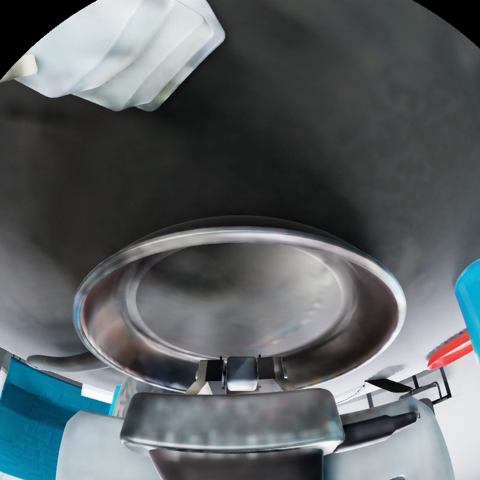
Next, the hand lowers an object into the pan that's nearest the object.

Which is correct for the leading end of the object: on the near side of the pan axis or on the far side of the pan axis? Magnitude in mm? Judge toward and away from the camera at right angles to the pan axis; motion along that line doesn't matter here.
Hard to tell from this view: somewhere between 24.0 mm to the near side and 14.0 mm to the near side. I'd look again from closer, or from another side.
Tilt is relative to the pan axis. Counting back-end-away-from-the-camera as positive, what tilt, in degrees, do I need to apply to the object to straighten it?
9 degrees
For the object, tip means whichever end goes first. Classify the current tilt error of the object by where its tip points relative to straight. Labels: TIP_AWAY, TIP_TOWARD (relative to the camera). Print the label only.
TIP_AWAY
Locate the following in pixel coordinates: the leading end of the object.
(241, 361)
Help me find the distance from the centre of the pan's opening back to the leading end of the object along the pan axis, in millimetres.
3.9 mm
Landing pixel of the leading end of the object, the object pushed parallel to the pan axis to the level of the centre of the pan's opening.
(241, 355)
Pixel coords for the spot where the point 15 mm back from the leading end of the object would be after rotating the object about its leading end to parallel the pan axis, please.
(242, 383)
